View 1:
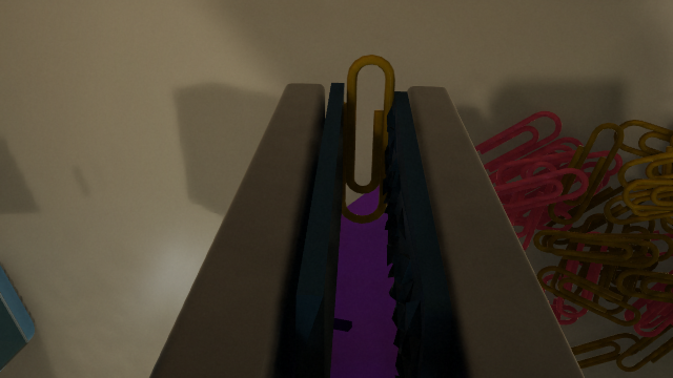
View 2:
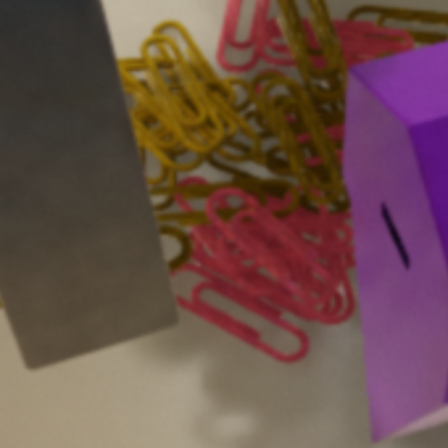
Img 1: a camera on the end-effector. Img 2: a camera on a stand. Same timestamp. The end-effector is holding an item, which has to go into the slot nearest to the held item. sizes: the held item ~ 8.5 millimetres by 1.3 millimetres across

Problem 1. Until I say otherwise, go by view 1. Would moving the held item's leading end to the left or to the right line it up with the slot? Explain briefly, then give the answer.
Leading end at (361, 223), slot at (326, 322)
Gap along the axis ≈ 25.0 mm
Pushed straight in, it lands at (358, 332)
Its miss has a component of 32.1 px to the right
Scale that way ≈ 5.18 px/mm
Offset = 32.1 / 5.18 = 6.2 mm
Final answer: Left
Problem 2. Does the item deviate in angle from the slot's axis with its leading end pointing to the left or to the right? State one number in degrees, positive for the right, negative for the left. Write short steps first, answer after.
Leading end at (361, 223)
20 mm back along its center line: (365, 115)
If it were straight, that would be at (363, 114)
The difference has a component of 1.3 px to the right
At about 6.57 px/mm, that's 1.3 / 6.57 = 0.2 mm
Its tail end leans asin(0.2 / 20) = 1° that way, so its leading end points to the left
Final answer: -1
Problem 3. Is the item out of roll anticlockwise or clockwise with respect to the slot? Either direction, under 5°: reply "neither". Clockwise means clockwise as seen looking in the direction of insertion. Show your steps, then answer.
Across its leading end, its midline runs from (342, 222) to (380, 224)
Matched to the slot, that would run from (343, 220) to (379, 226)
So it's rolled about 11° anticlockwise
Final answer: Anticlockwise
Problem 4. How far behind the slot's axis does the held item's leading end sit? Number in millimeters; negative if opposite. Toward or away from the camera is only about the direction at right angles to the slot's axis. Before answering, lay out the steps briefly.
View 1: leading end at (361, 223), slot at (326, 322)
View 2: leading end at (192, 241), slot at (395, 235)
Let g be the gap along the axis, d the offset away from view 1's camera, and s the offset to the right in view 1
s ≈ 6.2 mm
In view 1 it looks 16.3 mm out along the axis: 0.73 g + 0.68 d - 0.02 s = 16.3
In view 2 it looks 24.9 mm out along the axis: 0.97 g + 0.17 d + 0.18 s = 24.9
Solving: g = 25.0 mm, d = -2.7 mm
Final answer: -2.7
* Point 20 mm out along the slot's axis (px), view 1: (325, 238)
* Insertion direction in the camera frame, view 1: [0.00, 0.86, 0.50]
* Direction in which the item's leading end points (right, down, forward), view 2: [0.95, -0.24, 0.18]
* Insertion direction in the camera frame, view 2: [0.95, -0.26, 0.17]
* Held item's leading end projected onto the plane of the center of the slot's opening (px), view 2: (377, 190)
